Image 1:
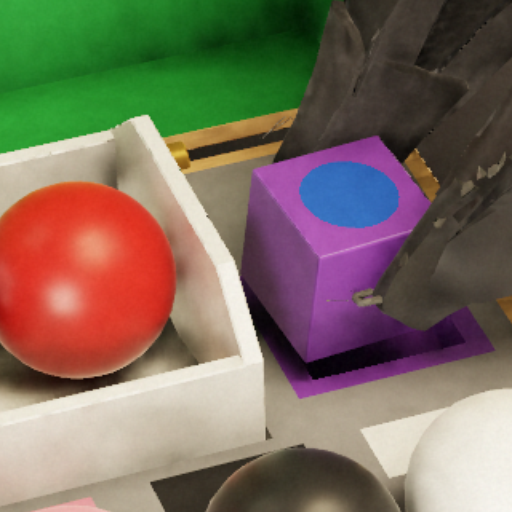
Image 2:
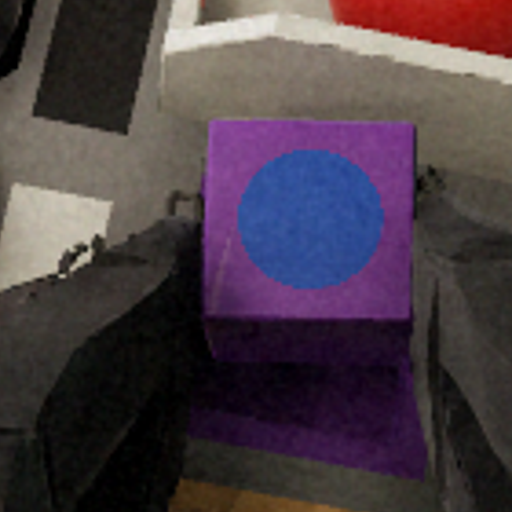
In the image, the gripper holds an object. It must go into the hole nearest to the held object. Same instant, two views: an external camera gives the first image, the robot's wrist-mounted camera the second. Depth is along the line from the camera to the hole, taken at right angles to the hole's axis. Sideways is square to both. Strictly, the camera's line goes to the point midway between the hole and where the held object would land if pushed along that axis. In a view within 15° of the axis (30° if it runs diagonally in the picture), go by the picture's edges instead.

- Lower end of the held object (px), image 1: (334, 301)
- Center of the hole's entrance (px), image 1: (361, 314)
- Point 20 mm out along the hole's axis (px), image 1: (360, 211)
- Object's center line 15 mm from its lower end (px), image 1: (344, 228)
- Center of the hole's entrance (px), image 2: (309, 323)
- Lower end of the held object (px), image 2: (311, 271)
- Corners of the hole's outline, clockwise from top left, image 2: (225, 204), (429, 247), (397, 448), (182, 403)
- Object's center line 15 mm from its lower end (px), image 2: (310, 236)
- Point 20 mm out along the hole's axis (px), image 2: (332, 272)
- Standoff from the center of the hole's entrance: 5 mm
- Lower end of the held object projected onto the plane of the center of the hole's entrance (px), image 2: (306, 283)
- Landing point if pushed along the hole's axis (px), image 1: (335, 325)
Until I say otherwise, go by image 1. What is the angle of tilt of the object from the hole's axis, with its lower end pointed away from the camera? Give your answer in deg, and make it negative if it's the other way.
5
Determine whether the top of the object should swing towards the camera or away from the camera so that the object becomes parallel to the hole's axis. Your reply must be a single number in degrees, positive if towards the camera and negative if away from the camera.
-5
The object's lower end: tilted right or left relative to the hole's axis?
Left
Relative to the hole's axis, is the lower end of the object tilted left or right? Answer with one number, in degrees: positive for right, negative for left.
-6
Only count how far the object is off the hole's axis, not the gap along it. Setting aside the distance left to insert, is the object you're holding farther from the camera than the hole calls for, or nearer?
Nearer
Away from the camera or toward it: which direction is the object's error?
Toward the camera.
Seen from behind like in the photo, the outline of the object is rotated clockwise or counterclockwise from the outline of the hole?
counterclockwise
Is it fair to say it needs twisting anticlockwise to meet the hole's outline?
No
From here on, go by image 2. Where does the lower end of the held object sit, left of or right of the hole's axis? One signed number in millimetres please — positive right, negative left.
-2
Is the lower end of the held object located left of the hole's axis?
Yes
